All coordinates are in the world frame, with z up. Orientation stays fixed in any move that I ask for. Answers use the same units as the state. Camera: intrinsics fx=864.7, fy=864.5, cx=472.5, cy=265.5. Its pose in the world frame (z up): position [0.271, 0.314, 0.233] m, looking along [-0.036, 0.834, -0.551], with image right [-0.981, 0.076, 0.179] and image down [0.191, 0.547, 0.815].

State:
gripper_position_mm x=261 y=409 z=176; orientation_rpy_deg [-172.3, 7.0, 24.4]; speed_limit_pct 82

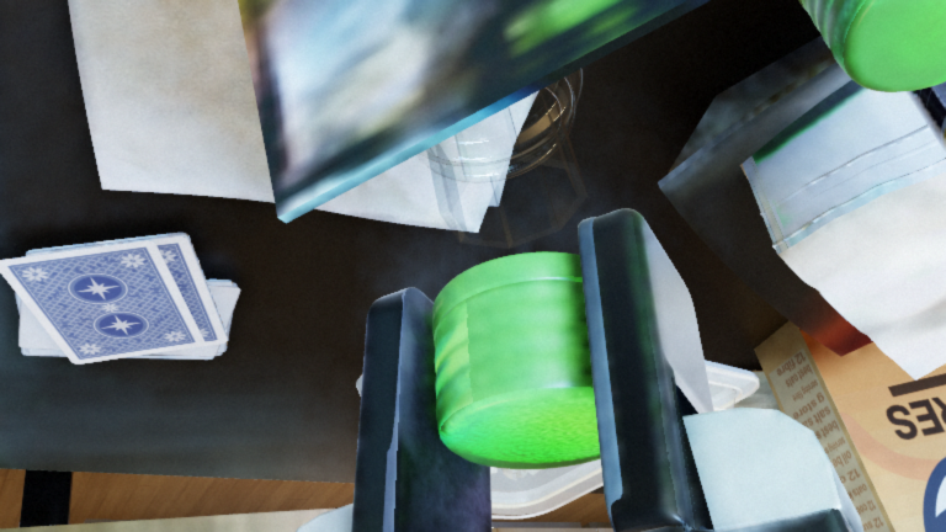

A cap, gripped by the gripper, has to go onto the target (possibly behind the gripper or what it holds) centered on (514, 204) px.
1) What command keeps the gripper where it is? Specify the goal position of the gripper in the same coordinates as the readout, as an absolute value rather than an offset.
x=261 y=409 z=176
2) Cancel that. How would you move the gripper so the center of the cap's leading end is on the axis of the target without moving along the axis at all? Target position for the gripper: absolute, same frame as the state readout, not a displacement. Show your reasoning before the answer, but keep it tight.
Now at x=261 y=409 z=176
Move by x=-1 y=-2 z=0
x: 261 - 1 = 260
y: 409 - 2 = 407
z: 176 + 0 = 176
Answer: x=260 y=407 z=176
